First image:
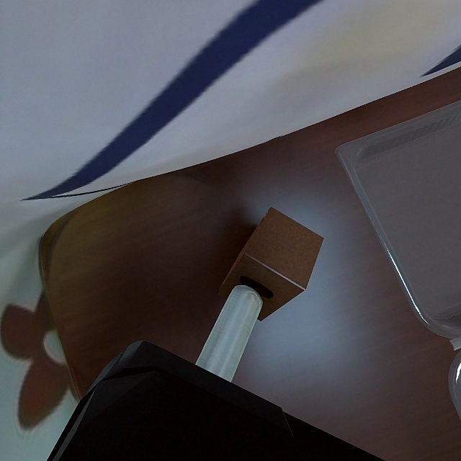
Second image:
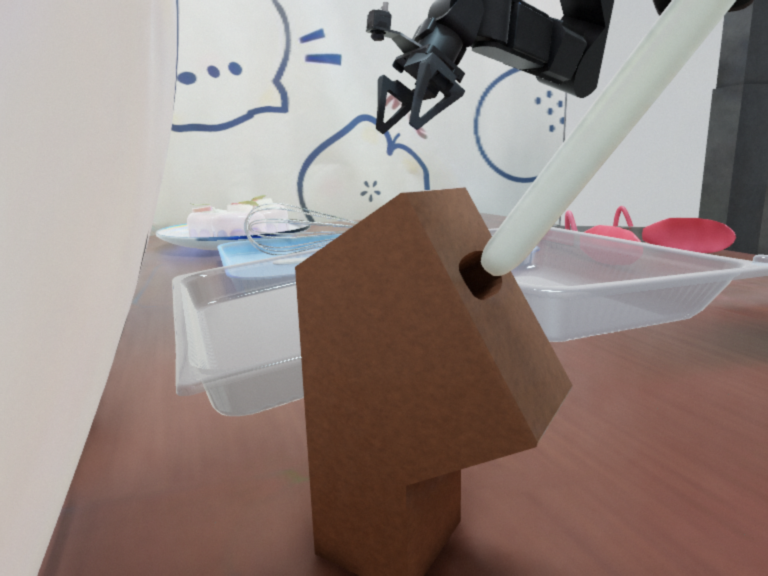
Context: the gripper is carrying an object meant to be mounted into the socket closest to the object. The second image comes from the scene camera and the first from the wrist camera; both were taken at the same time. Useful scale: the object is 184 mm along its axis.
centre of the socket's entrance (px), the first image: (256, 287)
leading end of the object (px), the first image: (250, 290)
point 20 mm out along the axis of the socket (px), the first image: (240, 319)
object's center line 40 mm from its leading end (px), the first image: (224, 347)
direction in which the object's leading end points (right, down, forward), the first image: [0.34, -0.41, 0.85]
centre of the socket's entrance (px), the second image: (482, 274)
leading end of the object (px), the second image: (491, 270)
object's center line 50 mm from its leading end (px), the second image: (653, 61)
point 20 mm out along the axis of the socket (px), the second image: (560, 232)
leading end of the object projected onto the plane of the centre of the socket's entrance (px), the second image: (479, 276)
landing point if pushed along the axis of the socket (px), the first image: (253, 285)
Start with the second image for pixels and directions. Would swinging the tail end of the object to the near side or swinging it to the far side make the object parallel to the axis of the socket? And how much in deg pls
far side, 2 deg
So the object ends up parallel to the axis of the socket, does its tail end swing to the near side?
no
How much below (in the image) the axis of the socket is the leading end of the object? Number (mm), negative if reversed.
0.2
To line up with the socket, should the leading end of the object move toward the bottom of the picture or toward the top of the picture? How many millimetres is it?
up, 0.2 mm
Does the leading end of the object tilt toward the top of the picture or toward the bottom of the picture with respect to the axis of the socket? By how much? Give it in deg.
down, 23 deg
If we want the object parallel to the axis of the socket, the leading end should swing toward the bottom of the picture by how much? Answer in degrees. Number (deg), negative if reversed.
-23
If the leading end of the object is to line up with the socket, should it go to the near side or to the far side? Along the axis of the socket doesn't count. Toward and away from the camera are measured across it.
far side
